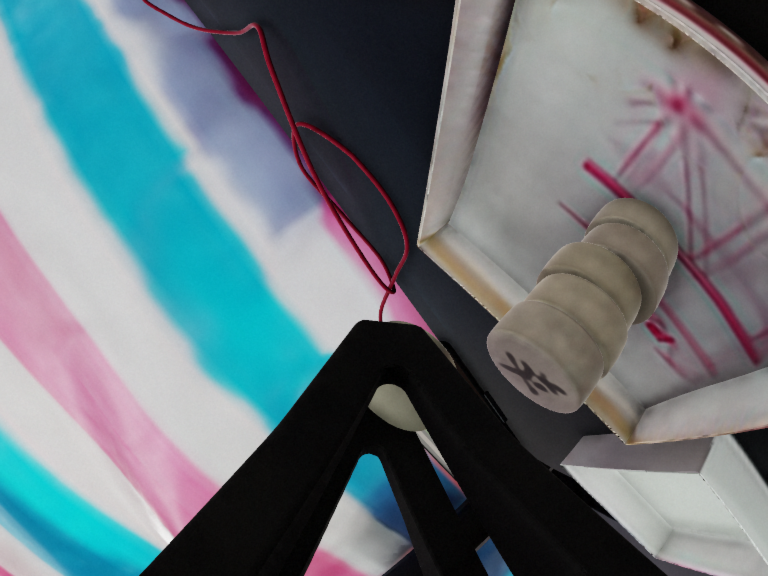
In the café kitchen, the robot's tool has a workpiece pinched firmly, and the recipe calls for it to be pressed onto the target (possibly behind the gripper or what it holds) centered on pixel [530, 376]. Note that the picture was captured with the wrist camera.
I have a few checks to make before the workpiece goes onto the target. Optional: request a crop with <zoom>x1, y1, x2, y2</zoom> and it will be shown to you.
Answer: <zoom>280, 110, 660, 490</zoom>
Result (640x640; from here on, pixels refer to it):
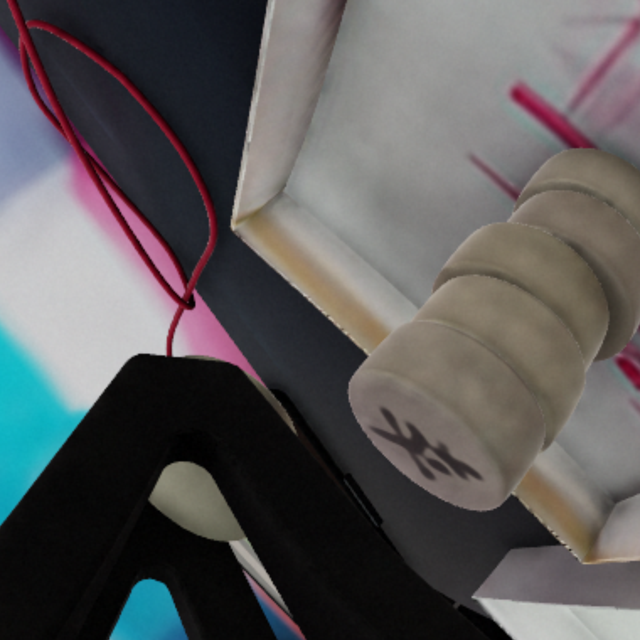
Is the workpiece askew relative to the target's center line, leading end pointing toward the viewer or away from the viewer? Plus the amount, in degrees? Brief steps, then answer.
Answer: If it were straight, the workpiece would be seen about 79° from end-on
It's seen about 51° from end-on
Its tail end leans 79 - 51 = 28° toward the viewer, so its leading end points away from the viewer
So: 28 deg away
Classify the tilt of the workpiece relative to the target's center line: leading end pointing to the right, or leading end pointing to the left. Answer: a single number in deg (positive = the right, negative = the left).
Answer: -4
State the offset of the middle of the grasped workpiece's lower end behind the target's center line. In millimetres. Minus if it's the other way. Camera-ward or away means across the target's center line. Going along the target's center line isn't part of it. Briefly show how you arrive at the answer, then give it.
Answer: Leading end at (225, 430), target at (421, 448)
Gap along the axis ≈ 13.2 mm
Pushed straight on, it lands at (285, 370)
Its miss has a component of 34.8 px away from the viewer
Scale that way ≈ 2.49 px/mm
Offset = 34.8 / 2.49 = 14.0 mm
So: 14.0
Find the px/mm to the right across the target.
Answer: 7.4
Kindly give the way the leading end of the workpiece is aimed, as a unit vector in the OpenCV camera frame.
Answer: [0.60, -0.42, 0.68]
